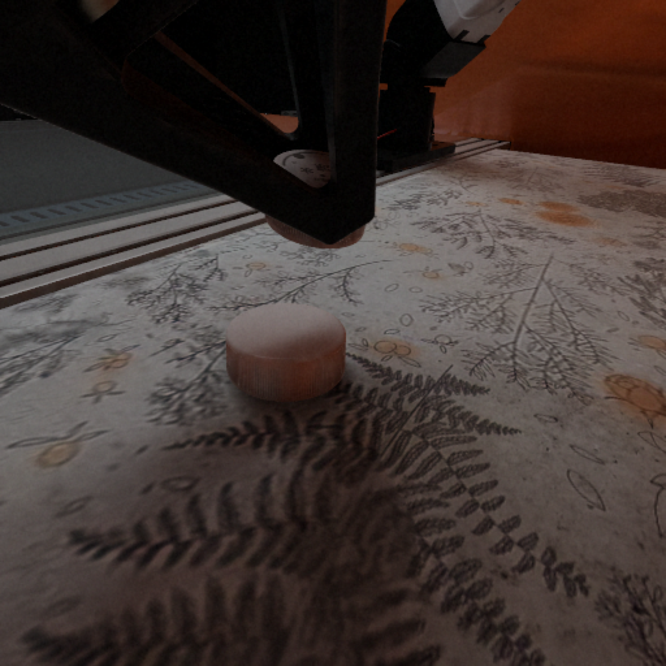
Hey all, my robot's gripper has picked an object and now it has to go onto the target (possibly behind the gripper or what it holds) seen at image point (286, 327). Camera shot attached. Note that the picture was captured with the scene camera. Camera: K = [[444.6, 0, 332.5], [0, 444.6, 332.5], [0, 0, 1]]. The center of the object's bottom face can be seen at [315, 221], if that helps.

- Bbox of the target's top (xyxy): [225, 301, 345, 360]
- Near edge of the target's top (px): [284, 361]
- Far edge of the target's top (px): [288, 301]
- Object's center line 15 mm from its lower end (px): [324, 171]
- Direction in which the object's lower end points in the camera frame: [-0.20, 0.72, 0.66]
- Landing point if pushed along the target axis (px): [312, 323]
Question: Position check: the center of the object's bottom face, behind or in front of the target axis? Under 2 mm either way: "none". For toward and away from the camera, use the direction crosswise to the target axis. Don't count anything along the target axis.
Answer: Behind
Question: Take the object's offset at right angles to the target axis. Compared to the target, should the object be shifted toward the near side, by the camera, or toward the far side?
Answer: Toward the near side, 3.2 mm.
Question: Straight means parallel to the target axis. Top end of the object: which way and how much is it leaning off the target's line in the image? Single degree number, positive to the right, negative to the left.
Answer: 8°
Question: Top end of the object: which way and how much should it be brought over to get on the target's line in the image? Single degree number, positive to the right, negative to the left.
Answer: -8°
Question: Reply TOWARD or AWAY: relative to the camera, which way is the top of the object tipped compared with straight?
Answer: TOWARD
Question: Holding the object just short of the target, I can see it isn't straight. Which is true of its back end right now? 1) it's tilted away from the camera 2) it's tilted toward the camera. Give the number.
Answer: 2
